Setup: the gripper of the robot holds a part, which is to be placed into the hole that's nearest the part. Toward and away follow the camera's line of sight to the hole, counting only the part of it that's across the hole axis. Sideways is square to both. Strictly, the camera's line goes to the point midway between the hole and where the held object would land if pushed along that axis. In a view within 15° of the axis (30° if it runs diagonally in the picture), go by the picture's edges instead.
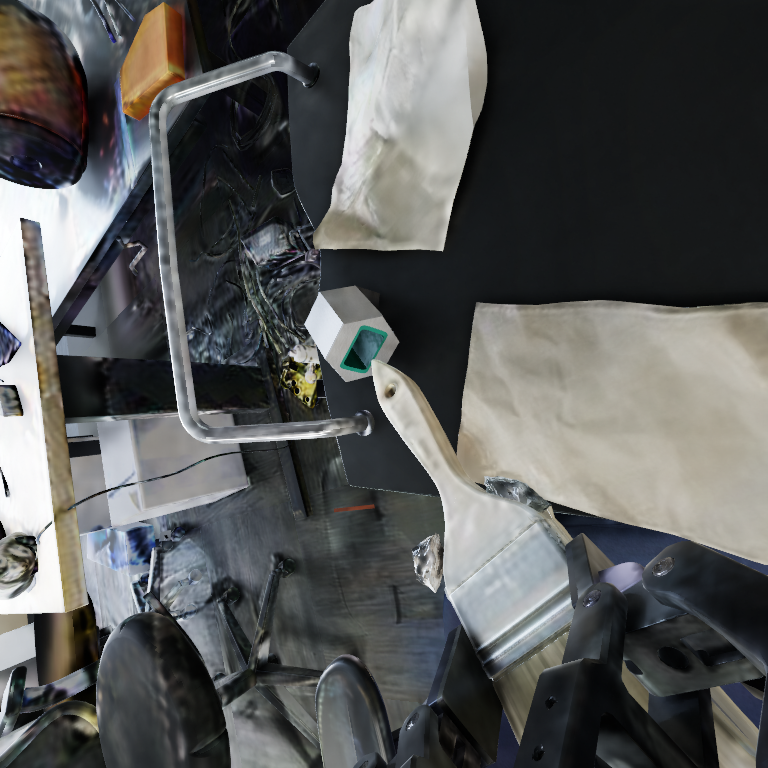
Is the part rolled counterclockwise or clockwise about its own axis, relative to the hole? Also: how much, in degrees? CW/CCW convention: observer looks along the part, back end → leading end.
clockwise, 10°

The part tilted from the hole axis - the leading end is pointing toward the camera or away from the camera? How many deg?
toward, 1°

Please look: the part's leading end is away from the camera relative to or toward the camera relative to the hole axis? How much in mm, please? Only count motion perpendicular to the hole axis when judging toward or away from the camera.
away, 4 mm

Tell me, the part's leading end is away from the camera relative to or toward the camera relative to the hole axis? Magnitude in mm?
away, 4 mm
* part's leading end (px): [378, 362]
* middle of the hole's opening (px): [363, 350]
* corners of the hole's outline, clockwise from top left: [362, 328], [385, 335], [365, 370], [342, 365]
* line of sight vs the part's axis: 43°
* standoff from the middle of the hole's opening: 12 mm
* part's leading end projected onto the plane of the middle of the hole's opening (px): [370, 352]
